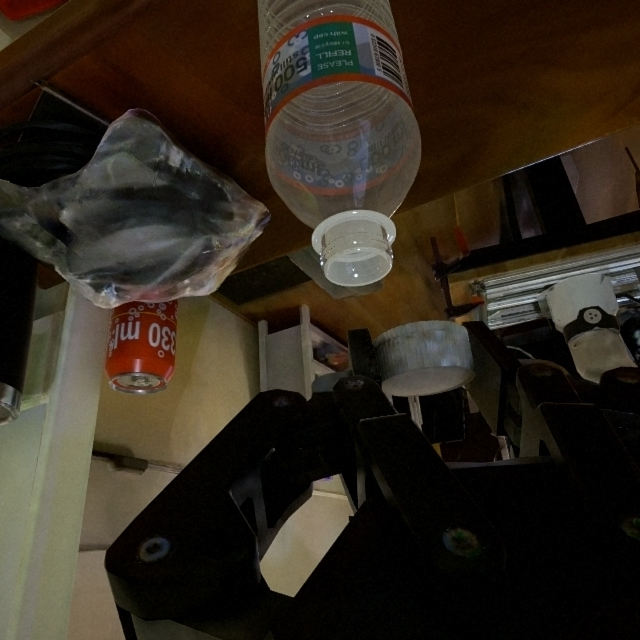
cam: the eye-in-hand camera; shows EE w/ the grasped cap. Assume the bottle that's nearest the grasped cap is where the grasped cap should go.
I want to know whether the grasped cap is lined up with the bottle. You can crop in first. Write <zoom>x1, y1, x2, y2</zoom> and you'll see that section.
<zoom>260, 210, 510, 460</zoom>
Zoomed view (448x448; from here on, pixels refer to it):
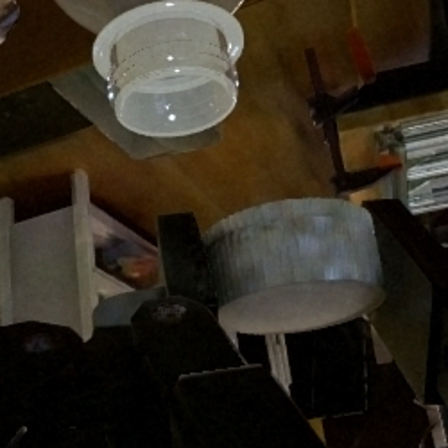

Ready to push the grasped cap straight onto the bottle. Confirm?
No. Move the grasped cap 0.017 m left and 0.007 m away from the camera. Then push it straight on.

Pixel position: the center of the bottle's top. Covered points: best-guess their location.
(175, 106)

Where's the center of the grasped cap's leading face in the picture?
(284, 232)

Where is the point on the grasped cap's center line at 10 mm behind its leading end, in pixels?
(294, 285)

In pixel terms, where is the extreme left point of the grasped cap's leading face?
(200, 244)

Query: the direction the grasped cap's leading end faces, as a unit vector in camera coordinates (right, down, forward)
[-0.08, -0.90, 0.43]

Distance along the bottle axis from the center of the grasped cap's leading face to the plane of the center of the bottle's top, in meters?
0.034 m

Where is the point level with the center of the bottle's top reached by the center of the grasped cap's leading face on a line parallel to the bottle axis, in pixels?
(255, 74)
